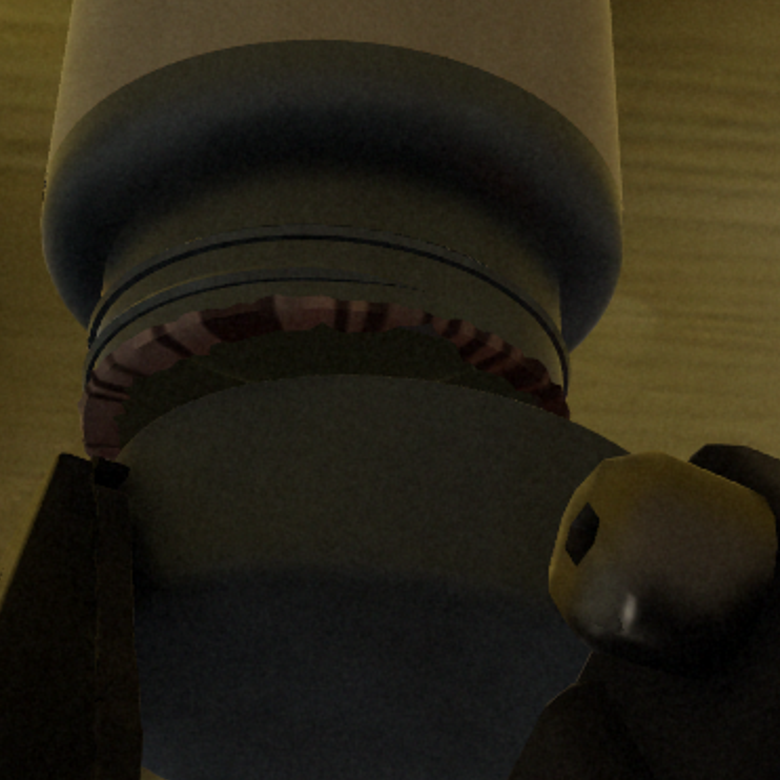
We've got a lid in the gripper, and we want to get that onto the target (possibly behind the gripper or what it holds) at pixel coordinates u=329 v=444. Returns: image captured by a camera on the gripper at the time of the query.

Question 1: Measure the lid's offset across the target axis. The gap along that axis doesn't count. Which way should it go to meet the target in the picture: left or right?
Left
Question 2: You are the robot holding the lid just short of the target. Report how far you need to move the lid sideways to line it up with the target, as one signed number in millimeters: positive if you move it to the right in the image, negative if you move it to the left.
-7 mm
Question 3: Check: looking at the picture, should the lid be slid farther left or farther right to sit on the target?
Farther left
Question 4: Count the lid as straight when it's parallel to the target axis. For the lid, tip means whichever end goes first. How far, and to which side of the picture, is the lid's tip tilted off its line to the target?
6.8° to the right
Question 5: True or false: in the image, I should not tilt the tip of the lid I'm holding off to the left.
False
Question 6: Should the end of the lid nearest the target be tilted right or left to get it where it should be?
left
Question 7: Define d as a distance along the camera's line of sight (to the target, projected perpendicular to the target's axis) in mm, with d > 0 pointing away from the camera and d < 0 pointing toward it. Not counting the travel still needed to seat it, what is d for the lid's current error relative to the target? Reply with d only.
7
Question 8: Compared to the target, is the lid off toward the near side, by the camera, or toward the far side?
Toward the far side, 7 mm.
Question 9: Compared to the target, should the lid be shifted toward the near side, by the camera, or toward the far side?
Toward the near side, 7 mm.
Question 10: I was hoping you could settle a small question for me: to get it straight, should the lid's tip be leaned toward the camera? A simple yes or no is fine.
Yes
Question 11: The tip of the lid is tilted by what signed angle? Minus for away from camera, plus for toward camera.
-2.9°
